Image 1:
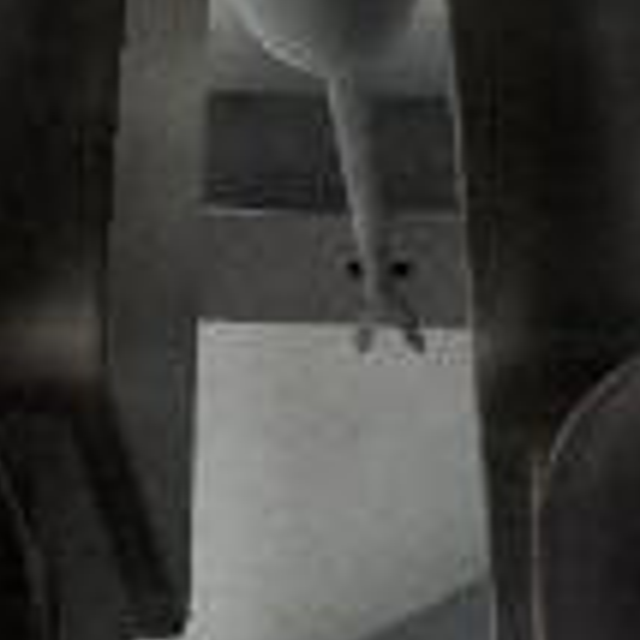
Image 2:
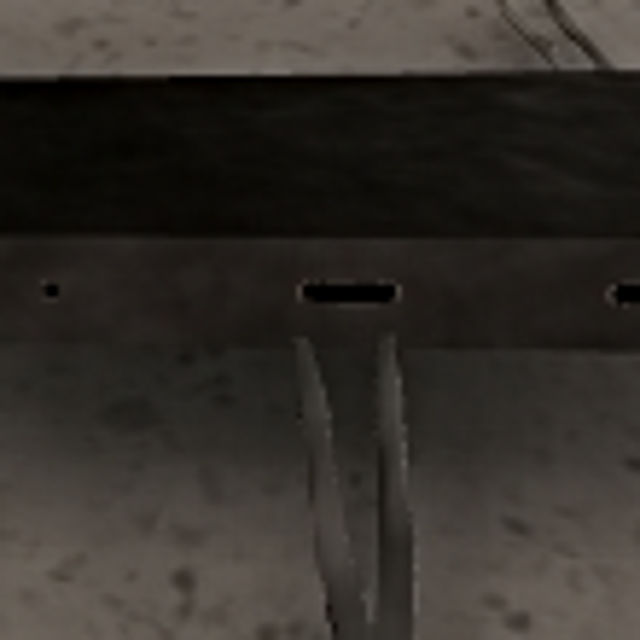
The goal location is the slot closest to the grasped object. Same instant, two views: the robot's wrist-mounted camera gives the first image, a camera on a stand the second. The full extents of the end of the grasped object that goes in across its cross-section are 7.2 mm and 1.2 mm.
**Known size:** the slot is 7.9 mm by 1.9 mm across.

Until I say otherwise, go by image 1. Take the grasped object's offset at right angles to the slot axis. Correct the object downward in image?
No

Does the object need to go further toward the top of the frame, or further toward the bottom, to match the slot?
Further toward the top

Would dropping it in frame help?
No

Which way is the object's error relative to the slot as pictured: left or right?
Right

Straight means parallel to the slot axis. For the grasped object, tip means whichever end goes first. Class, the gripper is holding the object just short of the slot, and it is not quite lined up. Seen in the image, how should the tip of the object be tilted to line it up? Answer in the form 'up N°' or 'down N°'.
up 10°

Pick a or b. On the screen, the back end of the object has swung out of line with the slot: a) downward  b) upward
b

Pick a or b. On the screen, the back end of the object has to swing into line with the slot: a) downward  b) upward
a
